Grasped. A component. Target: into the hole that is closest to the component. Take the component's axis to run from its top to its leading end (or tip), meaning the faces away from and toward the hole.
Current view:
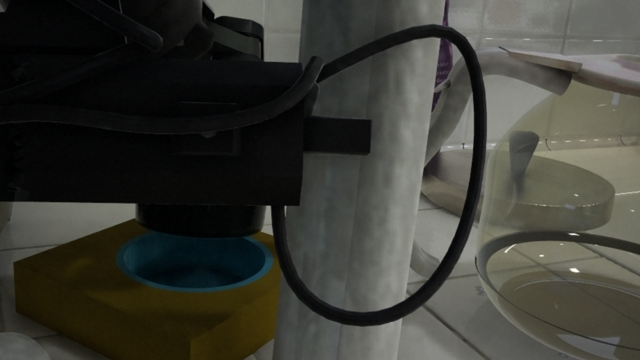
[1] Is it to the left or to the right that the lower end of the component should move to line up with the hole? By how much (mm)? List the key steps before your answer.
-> Leading end at [199, 226], hole at [195, 256]
Gap along the axis ≈ 11.7 mm
Pushed straight in, it lands at [199, 246]
Its miss has a component of 3.2 px to the right
Scale that way ≈ 1.84 px/mm
Offset = 3.2 / 1.84 = 1.7 mm
So: 1.7 mm left
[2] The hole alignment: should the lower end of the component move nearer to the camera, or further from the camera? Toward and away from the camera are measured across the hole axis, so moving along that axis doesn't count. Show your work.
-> Leading end at [199, 226], hole at [195, 256]
Gap along the axis ≈ 11.7 mm
Pushed straight in, it lands at [199, 246]
Its miss has a component of 10.0 px further from the camera
Scale that way ≈ 0.75 px/mm
Offset = 10.0 / 0.75 = 13.3 mm
So: nearer
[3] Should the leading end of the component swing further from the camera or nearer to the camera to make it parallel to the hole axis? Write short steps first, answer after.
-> Leading end at [199, 226]
10 mm back along its center line: [201, 208]
If it were straight, that would be at [200, 209]
The difference has a component of 1.2 px further from the camera
At about 0.65 px/mm, that's 1.2 / 0.65 = 1.8 mm
Its top leans asin(1.8 / 10) = 10° that way, so its leading end points nearer to the camera
So: further
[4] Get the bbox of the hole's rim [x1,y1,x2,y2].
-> [123, 229, 265, 288]
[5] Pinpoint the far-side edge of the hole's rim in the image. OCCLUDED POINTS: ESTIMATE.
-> [196, 229]
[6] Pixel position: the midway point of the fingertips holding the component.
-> [146, 131]
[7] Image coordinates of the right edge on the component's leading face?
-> [261, 230]
